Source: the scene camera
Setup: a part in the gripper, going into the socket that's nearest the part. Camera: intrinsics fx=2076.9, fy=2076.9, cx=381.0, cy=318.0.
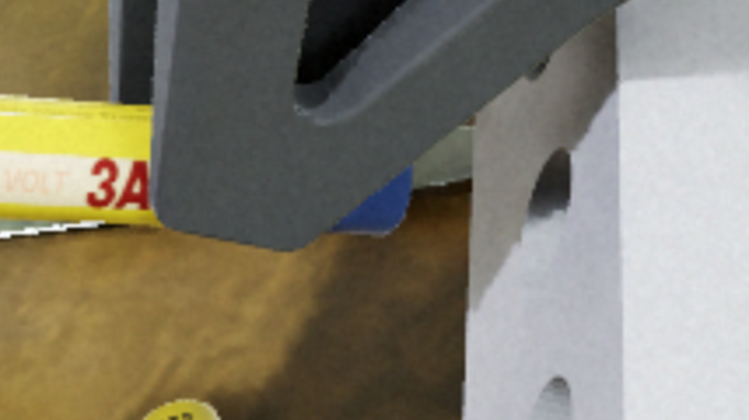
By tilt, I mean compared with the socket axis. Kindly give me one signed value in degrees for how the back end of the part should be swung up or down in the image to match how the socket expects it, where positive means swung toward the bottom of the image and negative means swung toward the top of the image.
-9.4°
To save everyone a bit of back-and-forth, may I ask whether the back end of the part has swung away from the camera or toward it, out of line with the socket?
Toward
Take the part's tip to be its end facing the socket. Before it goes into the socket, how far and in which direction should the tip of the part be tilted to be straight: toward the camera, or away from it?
16.8° toward the camera
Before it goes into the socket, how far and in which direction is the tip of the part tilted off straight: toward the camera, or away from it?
16.8° away from the camera
